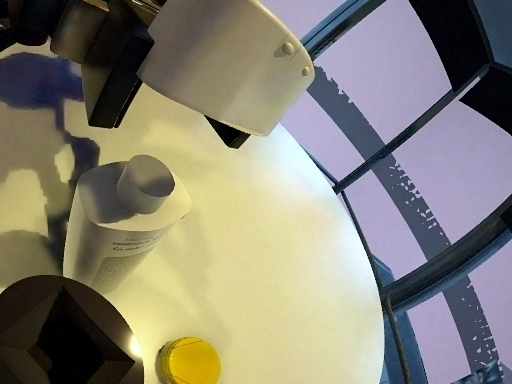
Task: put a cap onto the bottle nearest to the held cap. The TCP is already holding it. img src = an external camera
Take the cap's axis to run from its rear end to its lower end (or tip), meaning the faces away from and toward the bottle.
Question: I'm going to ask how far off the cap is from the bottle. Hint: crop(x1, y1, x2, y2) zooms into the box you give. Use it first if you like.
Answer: crop(40, 0, 330, 290)
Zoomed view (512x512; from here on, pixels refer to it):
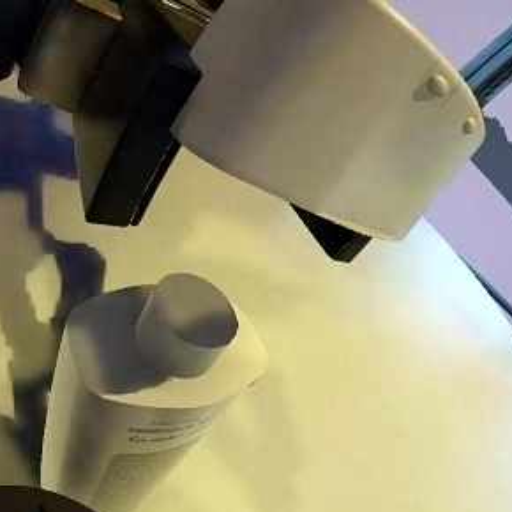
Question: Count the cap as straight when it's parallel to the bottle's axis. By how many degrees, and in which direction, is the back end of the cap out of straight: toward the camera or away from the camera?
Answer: 9°, away from the camera
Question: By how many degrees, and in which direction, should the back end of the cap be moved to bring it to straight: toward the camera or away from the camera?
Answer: 9°, toward the camera
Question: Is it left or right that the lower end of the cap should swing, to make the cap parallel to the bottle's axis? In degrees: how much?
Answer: left, 6°
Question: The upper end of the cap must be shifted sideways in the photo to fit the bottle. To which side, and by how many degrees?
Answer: Right, 6°
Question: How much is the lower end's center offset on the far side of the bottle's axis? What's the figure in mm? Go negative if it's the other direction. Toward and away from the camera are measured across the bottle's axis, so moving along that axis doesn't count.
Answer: -0.4
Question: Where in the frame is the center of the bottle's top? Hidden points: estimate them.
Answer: [197, 308]
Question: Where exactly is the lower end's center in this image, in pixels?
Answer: [299, 177]
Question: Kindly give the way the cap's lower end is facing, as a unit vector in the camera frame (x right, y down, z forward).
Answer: [-0.59, 0.72, 0.36]
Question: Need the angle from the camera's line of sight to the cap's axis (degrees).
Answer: 80°
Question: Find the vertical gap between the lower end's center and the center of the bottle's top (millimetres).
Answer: 32.0 mm
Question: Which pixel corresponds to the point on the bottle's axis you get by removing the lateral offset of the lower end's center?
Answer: [298, 175]
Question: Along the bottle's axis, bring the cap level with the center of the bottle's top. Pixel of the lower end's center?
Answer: [198, 310]
